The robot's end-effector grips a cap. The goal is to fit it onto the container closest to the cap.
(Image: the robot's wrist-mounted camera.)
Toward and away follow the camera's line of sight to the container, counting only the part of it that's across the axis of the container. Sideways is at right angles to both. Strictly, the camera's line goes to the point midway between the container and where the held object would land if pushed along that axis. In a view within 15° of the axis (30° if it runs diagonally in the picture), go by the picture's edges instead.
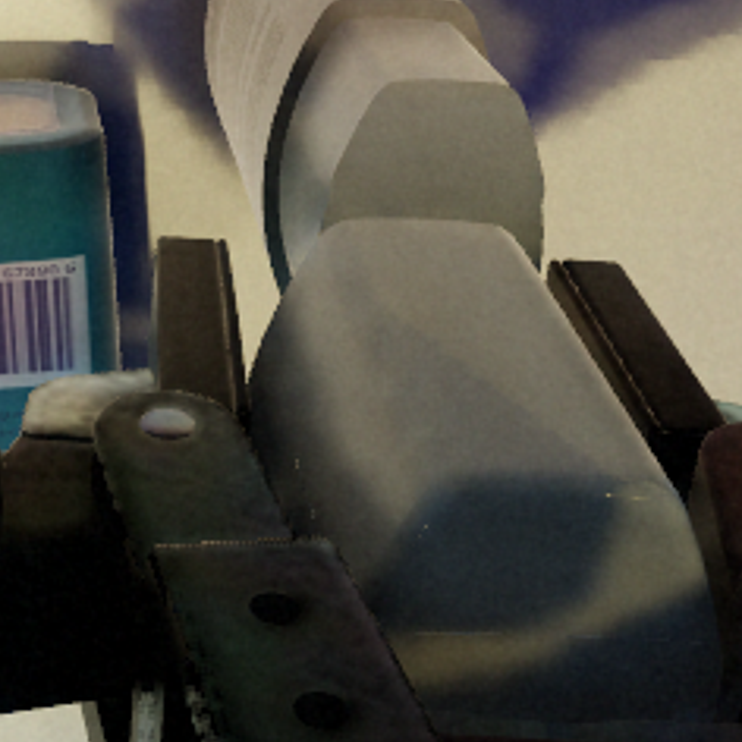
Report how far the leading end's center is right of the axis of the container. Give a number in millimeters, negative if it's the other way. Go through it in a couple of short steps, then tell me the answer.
Leading end at (391, 443), container at (429, 259)
Gap along the axis ≈ 25.9 mm
Pushed straight on, it lands at (344, 324)
Its miss has a component of 105.4 px left
Scale that way ≈ 9.36 px/mm
Offset = 105.4 / 9.36 = 11.3 mm
Final answer: -11.3
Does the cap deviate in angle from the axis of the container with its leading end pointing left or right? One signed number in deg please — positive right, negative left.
1
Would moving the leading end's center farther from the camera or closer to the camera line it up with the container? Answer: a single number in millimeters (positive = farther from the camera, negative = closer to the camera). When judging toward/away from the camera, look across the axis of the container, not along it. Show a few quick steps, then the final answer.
Leading end at (391, 443), container at (429, 259)
Gap along the axis ≈ 25.9 mm
Pushed straight on, it lands at (344, 324)
Its miss has a component of 23.8 px farther from the camera
Scale that way ≈ 8.39 px/mm
Offset = 23.8 / 8.39 = 2.8 mm
Final answer: -2.8
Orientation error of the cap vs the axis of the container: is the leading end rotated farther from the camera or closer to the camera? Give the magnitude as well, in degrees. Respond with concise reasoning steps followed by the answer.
If it were straight, the cap would be seen about 31° from end-on
It's seen about 33° from end-on
Its back end leans 33 - 31 = 2° farther from the camera, so its leading end points closer to the camera
Final answer: 2° closer
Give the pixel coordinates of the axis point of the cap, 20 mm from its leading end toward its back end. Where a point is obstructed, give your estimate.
(437, 569)
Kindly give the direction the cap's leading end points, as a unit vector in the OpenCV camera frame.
[-0.04, -0.36, 0.93]
